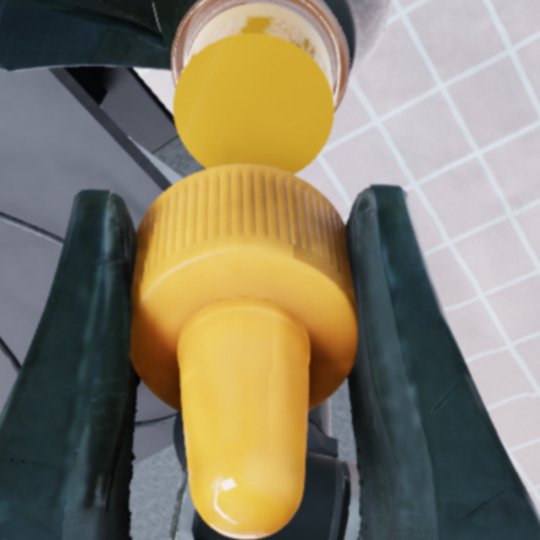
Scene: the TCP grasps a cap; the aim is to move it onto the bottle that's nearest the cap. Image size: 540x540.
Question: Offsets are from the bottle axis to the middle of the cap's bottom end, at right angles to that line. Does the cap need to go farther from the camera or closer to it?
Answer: Closer to the camera, by 14.4 mm.

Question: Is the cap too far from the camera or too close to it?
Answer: Too far from the camera, by 14.4 mm.

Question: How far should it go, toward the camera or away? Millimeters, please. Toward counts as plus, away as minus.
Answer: +14.4 mm

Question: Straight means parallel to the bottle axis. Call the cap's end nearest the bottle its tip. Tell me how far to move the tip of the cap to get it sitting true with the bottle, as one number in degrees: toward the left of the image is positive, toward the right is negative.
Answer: -5.0°

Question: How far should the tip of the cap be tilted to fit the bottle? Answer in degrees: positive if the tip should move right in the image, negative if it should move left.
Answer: +5.0°

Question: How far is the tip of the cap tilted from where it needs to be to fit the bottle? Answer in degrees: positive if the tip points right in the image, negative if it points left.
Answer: -5.0°
